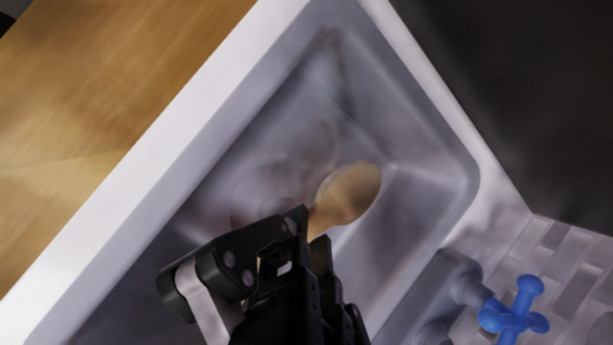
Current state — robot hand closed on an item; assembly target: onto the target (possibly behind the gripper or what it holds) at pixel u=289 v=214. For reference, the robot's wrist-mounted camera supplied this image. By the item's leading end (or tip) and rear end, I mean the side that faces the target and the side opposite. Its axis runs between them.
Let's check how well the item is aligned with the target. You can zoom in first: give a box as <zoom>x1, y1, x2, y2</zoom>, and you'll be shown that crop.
<zoom>140, 45, 440, 345</zoom>
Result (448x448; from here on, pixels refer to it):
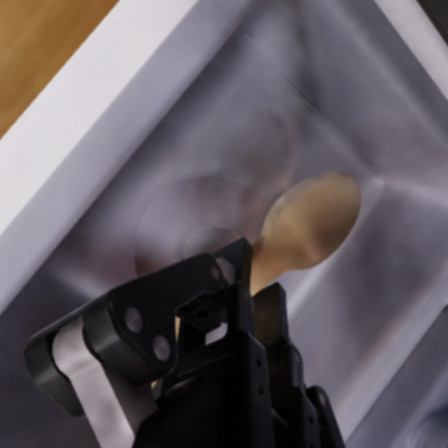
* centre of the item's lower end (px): (234, 275)
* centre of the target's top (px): (224, 253)
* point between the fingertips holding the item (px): (248, 273)
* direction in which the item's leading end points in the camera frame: [-0.31, -0.19, 0.93]
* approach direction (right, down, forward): [-0.34, -0.19, 0.92]
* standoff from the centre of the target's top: 34.4 mm
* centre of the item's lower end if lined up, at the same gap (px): (242, 276)
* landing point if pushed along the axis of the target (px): (216, 252)

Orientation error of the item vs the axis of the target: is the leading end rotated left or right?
right
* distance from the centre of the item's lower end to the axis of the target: 4.7 mm
